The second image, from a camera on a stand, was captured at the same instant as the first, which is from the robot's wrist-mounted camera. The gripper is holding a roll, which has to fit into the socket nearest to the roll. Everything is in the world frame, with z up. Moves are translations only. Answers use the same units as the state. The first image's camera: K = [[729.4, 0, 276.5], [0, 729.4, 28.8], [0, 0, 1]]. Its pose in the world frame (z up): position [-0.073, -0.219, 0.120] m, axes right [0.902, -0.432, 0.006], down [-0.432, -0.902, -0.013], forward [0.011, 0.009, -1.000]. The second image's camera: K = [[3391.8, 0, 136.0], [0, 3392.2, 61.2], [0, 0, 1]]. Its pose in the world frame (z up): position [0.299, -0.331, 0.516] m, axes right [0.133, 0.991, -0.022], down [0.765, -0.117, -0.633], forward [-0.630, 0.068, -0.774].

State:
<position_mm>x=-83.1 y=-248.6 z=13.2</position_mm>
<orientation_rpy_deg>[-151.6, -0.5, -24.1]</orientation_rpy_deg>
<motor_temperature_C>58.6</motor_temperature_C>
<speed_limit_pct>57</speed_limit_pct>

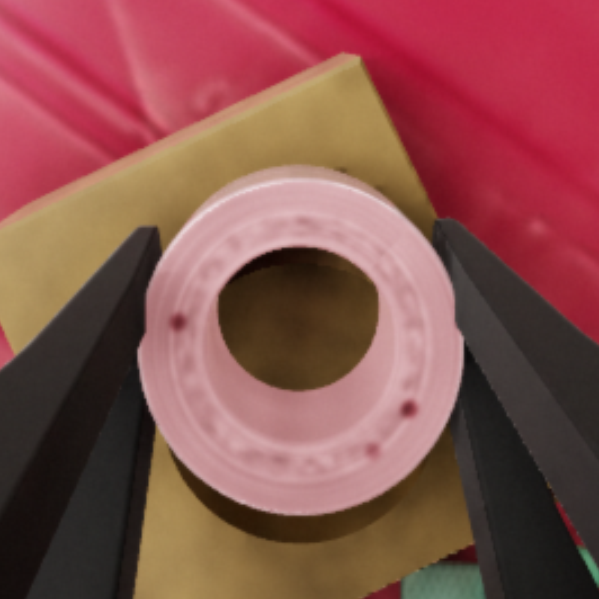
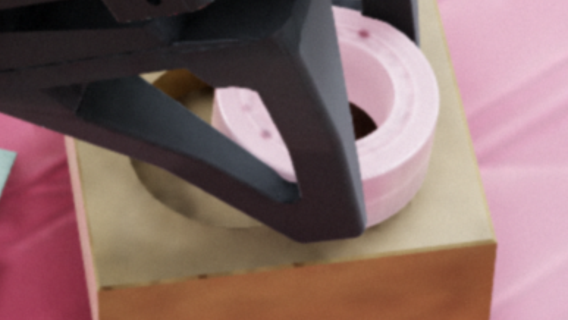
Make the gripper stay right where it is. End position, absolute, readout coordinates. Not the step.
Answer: x=-83.1 y=-248.6 z=13.2
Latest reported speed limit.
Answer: 57%
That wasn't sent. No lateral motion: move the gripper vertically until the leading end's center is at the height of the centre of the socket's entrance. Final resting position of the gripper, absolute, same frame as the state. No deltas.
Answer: x=-83.1 y=-248.6 z=10.3
